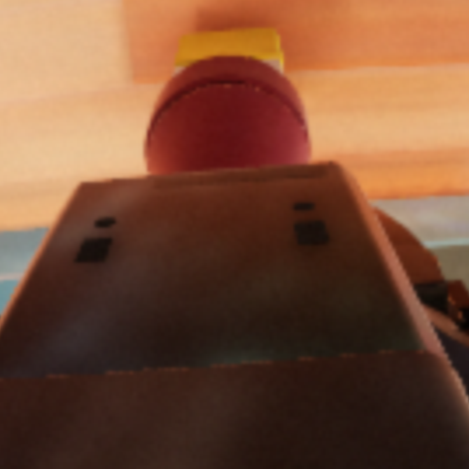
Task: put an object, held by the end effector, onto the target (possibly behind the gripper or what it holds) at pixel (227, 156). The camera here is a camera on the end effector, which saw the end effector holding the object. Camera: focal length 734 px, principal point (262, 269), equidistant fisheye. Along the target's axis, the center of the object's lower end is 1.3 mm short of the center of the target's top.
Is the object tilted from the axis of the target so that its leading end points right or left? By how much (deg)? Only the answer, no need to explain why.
Left, 0.7°
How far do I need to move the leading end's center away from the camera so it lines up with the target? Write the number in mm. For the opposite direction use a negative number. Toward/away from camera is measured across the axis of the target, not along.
0
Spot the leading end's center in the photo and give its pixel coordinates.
(228, 159)
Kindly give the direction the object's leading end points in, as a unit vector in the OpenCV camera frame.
[-0.05, -0.53, 0.85]
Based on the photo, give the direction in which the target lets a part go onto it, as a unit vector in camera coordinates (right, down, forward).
[-0.04, -0.55, 0.83]
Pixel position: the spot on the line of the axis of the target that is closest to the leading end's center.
(227, 159)
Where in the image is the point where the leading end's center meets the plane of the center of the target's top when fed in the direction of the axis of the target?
(228, 157)
